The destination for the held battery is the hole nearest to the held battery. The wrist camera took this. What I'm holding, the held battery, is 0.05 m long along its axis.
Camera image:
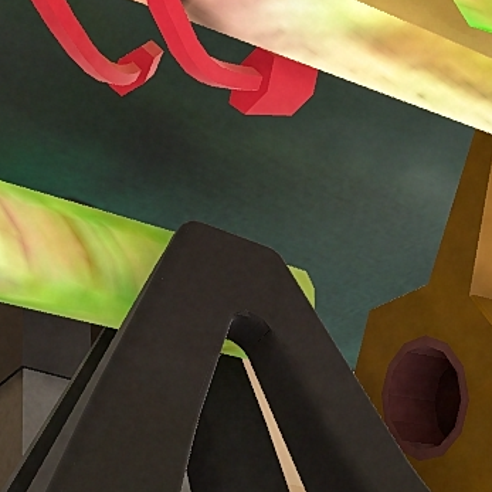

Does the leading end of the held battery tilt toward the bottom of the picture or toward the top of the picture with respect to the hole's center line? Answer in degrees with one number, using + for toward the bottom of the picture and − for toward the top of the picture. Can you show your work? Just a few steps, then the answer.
Leading end at (291, 317)
30 mm back along its center line: (93, 264)
If it were straight, that would be at (93, 278)
The difference has a component of 14.1 px toward the top of the picture
At about 8.14 px/mm, that's 14.1 / 8.14 = 1.7 mm
Its back end leans asin(1.7 / 30) = 3° that way, so its leading end points toward the bottom of the picture
Answer: 3
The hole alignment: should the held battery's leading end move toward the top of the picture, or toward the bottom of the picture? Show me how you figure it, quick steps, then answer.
Leading end at (291, 317), hole at (422, 396)
Gap along the axis ≈ 25.4 mm
Pushed straight in, it lands at (425, 343)
Its miss has a component of 53.4 px toward the top of the picture
Scale that way ≈ 6.68 px/mm
Offset = 53.4 / 6.68 = 8.0 mm
Answer: Down
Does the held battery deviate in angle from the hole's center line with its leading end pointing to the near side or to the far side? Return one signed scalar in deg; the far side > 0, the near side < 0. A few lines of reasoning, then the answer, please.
If it were straight, the held battery would be seen about 55° from end-on
It's seen about 58° from end-on
Its back end leans 58 - 55 = 3° to the far side, so its leading end points to the near side
Answer: -3
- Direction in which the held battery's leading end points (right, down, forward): [0.86, 0.29, 0.41]
